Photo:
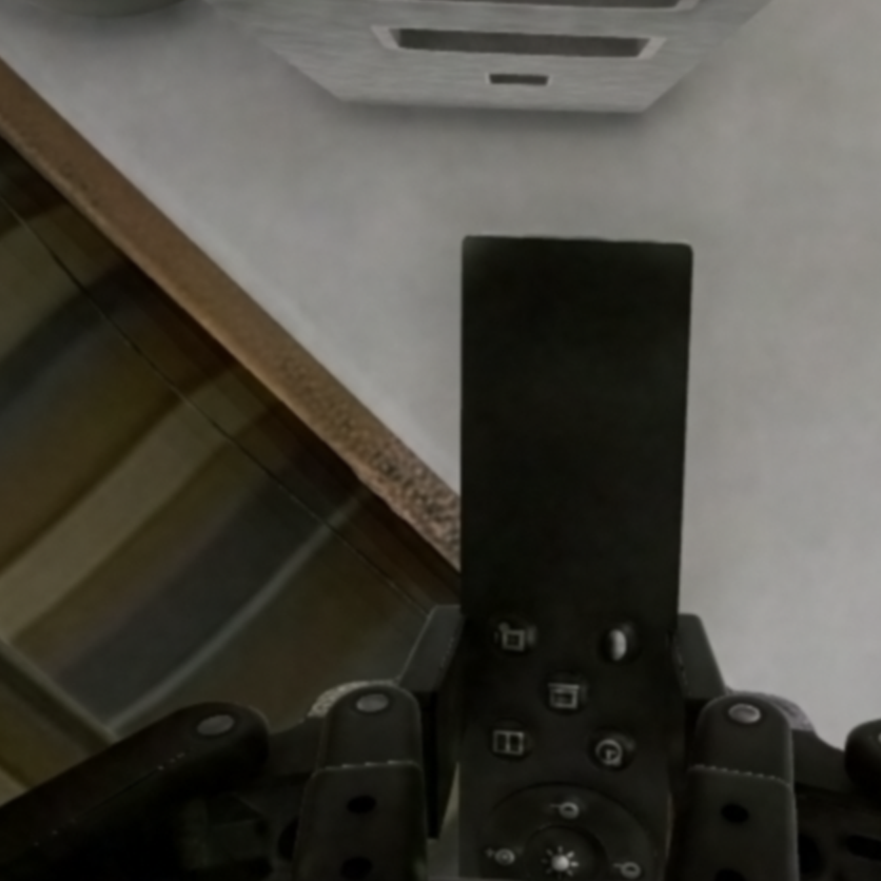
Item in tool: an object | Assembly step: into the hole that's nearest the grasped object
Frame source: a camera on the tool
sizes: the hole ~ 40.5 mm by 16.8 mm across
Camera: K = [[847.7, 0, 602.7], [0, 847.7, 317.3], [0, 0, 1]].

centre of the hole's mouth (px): (520, 44)
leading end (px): (581, 237)
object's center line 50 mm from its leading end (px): (573, 513)
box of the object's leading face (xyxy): [460, 231, 693, 243]
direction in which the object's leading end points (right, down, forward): [0.03, -0.99, -0.14]
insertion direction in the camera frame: [0.02, -0.99, -0.11]
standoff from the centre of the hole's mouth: 31.3 mm
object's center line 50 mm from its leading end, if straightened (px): (577, 516)
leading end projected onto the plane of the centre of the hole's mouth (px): (583, 51)

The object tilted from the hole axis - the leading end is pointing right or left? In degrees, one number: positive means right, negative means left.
1

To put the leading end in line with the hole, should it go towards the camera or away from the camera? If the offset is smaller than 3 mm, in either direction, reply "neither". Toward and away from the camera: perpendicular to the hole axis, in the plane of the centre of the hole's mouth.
towards

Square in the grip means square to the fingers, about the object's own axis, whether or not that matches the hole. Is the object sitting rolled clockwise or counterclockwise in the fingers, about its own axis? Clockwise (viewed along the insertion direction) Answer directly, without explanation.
counterclockwise

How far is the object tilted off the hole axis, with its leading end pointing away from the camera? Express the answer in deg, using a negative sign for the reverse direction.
-2

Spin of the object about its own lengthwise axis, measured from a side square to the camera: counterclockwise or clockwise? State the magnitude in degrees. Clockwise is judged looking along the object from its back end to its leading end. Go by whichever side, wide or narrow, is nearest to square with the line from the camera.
counterclockwise, 7 degrees

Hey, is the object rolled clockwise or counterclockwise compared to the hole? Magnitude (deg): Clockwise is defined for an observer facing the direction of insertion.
counterclockwise, 11 degrees
